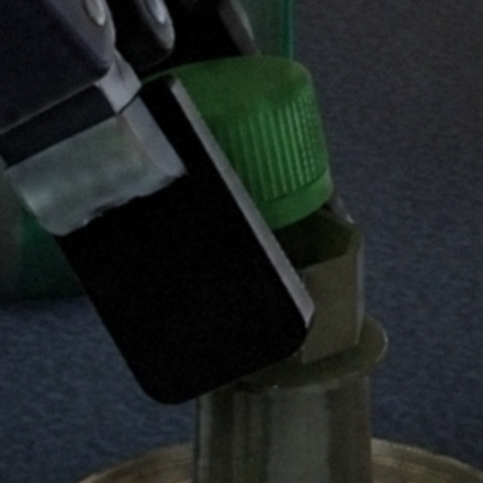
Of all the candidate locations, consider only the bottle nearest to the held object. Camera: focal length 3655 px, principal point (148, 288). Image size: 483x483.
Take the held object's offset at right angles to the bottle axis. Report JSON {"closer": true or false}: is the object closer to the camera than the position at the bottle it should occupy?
{"closer": false}
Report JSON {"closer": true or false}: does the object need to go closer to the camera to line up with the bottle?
{"closer": true}
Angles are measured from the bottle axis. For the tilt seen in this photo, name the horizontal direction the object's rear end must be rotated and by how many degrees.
Right, 10°
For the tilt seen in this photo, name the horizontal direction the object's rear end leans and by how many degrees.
Left, 10°
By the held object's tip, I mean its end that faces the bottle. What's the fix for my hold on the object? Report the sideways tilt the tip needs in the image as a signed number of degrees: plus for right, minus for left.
-10°
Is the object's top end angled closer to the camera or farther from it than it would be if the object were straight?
It's angled farther from the camera.
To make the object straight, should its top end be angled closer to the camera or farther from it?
It should be angled closer to the camera.
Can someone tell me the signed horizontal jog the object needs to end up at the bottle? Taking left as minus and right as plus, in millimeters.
+6.4 mm
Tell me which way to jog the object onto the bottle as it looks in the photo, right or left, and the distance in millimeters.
Right, 6.4 millimeters
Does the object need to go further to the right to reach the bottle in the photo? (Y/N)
Y
